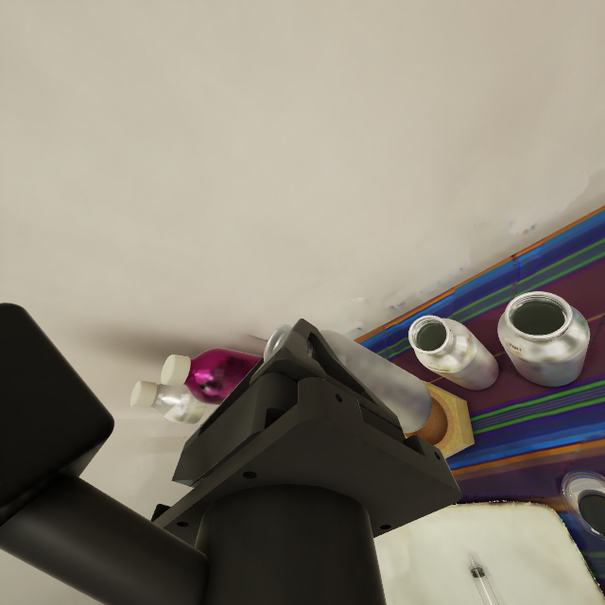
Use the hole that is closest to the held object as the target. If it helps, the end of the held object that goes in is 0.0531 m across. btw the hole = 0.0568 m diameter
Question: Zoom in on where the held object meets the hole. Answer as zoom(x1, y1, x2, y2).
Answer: zoom(330, 310, 520, 500)
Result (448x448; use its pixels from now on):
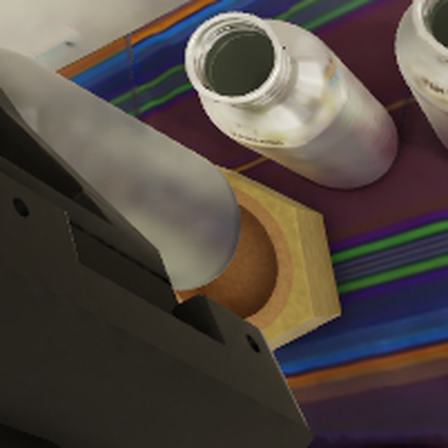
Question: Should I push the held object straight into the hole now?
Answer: No. Swing the held object's back end 7.6° toward the bottom of the picture and 5.0° nearer to the camera, pivoting on its leading end. Move the held object 0.014 m toward the bottom of the picture and 0.018 m further from the camera. Then slide it straight in.
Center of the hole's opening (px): (215, 255)
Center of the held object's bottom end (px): (175, 217)
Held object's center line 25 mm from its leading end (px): (140, 202)
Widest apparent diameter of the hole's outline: 132 px
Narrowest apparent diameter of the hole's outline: 109 px
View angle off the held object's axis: 30.5°
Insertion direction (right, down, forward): [0.70, 0.33, 0.64]
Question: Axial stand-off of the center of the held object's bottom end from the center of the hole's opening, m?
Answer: Can't tell exactly from this far: roughly 0.061 to 0.098 m. A closer look would help.
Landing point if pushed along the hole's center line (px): (251, 230)
